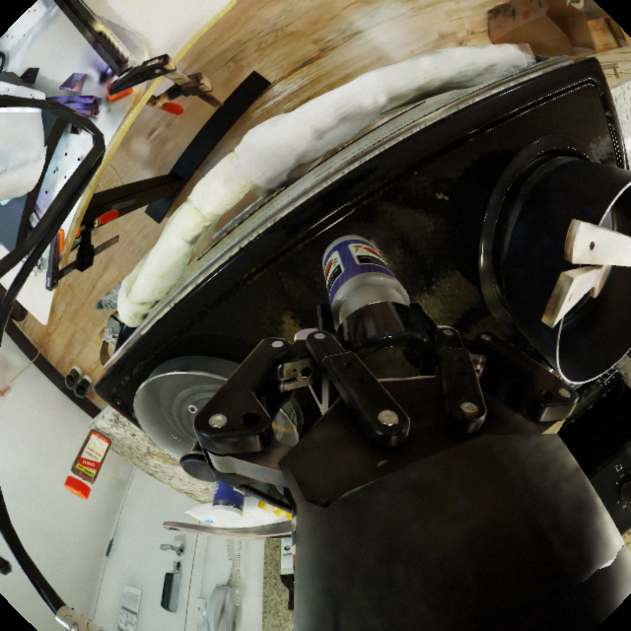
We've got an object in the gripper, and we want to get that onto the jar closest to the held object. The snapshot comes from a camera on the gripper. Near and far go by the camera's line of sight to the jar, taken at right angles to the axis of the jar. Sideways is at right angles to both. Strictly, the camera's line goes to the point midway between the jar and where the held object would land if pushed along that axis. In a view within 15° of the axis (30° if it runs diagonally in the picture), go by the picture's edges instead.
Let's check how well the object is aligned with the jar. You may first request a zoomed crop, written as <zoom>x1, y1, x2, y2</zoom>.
<zoom>330, 260, 470, 400</zoom>
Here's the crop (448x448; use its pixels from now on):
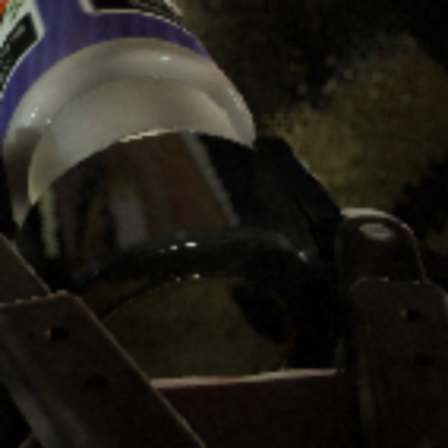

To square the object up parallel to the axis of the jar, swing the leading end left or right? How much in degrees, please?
left, 3°

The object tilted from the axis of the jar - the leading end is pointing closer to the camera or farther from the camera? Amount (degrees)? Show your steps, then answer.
If it were straight, the object would be seen about 38° from end-on
It's seen about 45° from end-on
Its back end leans 45 - 38 = 7° farther from the camera, so its leading end points closer to the camera
Answer: closer, 7°

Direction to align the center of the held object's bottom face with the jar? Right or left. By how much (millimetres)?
right, 0.9 mm

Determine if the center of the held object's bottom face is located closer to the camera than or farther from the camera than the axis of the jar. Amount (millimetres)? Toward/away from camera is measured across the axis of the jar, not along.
closer, 2.8 mm

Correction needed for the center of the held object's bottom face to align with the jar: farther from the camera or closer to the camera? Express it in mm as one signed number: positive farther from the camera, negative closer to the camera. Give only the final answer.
2.8

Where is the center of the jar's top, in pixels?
(157, 232)

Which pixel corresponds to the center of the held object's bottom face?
(158, 248)

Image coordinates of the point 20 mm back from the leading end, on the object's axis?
(185, 345)

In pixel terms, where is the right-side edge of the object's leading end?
(293, 200)

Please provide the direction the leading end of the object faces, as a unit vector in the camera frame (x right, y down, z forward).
[-0.03, -0.62, 0.78]

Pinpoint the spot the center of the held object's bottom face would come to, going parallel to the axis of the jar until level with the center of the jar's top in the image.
(147, 221)

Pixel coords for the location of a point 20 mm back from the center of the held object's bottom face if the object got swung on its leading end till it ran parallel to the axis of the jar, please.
(189, 331)
